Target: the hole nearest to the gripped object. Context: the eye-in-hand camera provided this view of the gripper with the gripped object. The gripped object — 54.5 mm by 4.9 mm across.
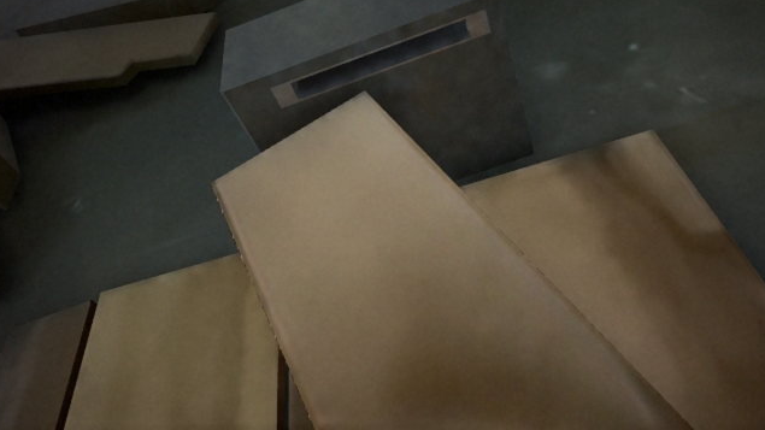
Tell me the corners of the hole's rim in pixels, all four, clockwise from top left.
[289, 83], [465, 18], [470, 37], [298, 99]
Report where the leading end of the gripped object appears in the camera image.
[292, 141]
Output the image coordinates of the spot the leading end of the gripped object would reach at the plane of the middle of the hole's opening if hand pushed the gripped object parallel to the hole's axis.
[291, 119]
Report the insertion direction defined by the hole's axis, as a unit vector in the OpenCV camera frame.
[-0.14, -0.65, 0.74]
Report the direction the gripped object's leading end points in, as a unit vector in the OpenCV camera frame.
[-0.42, -0.50, 0.76]
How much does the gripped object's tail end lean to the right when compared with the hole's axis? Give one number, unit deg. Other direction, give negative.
18
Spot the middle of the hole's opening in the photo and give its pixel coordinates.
[380, 60]
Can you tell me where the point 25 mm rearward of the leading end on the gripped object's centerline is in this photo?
[320, 182]
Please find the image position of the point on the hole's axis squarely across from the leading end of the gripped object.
[385, 81]
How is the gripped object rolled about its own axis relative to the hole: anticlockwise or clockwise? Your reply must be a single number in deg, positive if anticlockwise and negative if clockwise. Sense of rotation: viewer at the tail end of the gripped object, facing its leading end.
1
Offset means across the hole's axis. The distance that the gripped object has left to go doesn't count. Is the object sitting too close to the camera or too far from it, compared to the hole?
Too far
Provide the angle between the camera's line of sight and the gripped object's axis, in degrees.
33
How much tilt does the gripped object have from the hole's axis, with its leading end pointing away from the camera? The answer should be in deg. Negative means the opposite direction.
7
